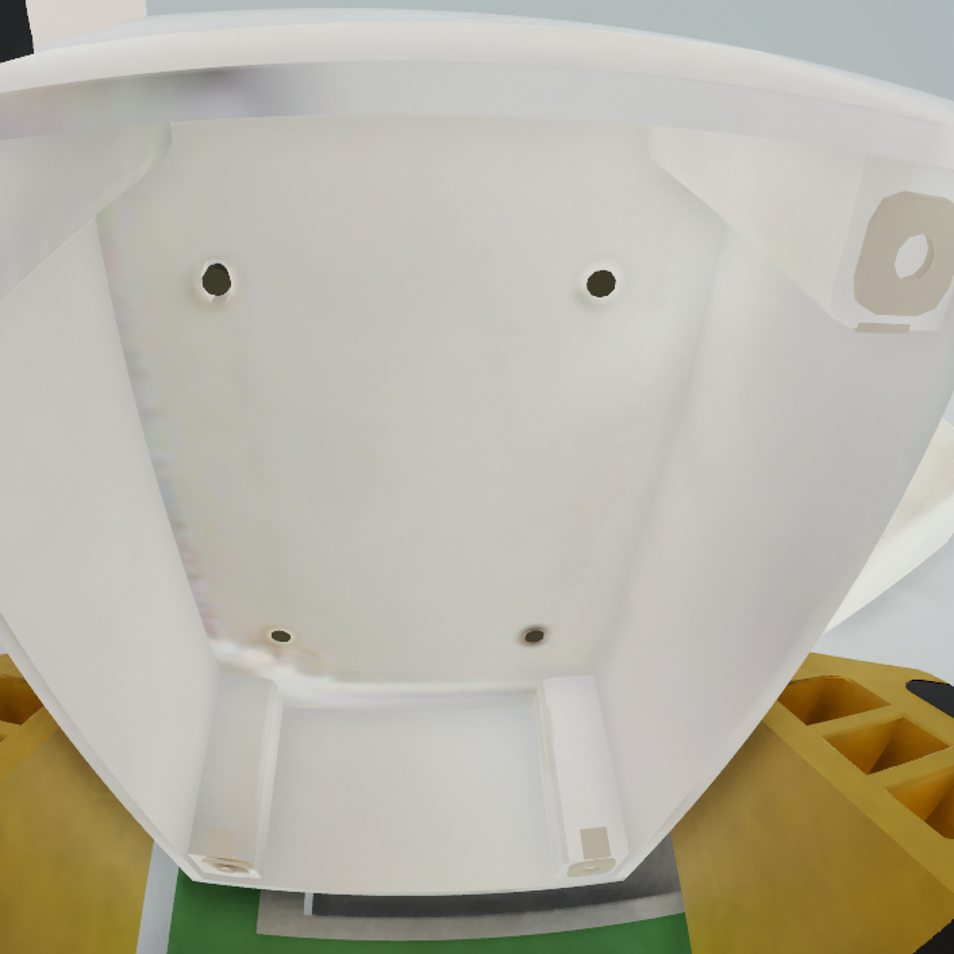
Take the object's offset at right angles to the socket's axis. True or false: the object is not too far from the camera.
True
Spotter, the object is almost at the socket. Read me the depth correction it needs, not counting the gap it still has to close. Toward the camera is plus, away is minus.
-3.9 mm
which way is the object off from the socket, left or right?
left
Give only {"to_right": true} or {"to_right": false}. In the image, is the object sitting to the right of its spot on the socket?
{"to_right": false}
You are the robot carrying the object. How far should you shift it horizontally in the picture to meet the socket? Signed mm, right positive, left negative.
+17.1 mm
